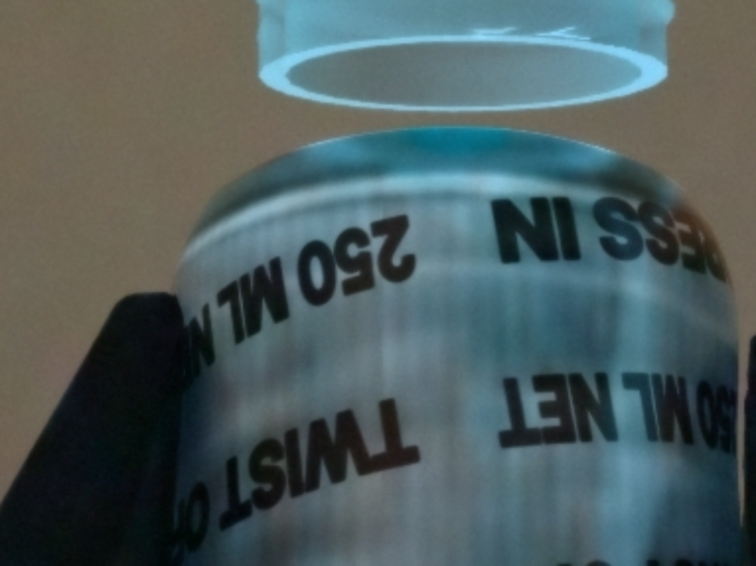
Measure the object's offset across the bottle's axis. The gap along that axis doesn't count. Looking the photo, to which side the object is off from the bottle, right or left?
Left
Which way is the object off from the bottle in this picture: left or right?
left
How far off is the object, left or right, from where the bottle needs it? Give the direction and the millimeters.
0.8 mm left
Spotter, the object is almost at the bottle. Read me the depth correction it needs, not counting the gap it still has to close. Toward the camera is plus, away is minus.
+7.4 mm
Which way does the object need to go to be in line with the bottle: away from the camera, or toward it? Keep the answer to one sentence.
It needs to go toward the camera.
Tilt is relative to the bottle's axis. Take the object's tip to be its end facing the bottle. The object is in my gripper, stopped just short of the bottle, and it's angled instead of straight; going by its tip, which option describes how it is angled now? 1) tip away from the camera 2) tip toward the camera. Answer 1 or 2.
1
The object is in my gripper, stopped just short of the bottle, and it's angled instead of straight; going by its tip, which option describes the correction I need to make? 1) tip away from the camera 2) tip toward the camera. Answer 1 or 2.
2
